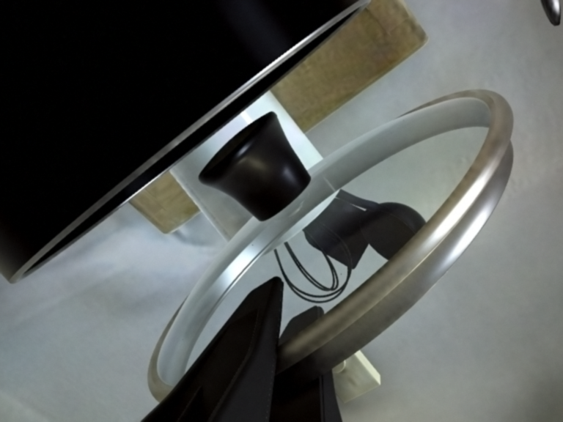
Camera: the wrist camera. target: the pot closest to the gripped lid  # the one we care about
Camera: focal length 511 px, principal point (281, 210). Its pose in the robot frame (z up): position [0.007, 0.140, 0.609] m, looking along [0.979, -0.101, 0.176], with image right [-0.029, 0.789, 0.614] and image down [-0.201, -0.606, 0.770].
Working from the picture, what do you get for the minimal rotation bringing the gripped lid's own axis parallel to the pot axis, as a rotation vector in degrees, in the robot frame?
[2, -1, 0]
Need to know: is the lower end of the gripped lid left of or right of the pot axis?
right
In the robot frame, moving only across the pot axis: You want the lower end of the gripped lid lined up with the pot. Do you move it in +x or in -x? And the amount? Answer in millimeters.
Can't tell exactly from this view: probably between 2 mm -x and 9 mm +x. I'd look again from closer, or from another side.
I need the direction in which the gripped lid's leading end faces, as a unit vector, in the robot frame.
[-0.02, -0.03, -1.00]
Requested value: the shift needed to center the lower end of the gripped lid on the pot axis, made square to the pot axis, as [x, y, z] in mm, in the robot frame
[0.0, -11.6, 0.0]
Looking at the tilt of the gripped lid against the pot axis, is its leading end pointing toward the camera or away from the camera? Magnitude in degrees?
1° toward
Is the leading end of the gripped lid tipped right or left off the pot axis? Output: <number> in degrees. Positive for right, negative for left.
-2
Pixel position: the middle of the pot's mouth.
(197, 141)
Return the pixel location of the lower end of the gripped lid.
(232, 137)
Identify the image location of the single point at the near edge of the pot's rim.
(183, 139)
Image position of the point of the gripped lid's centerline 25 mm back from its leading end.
(273, 186)
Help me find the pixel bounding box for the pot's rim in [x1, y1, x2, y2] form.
[18, 2, 366, 280]
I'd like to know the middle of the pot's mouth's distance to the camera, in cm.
20.3 cm
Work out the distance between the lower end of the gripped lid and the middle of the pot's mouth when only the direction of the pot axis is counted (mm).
7
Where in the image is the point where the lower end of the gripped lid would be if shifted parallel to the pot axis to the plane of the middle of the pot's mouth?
(220, 122)
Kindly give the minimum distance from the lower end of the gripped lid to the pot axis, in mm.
12
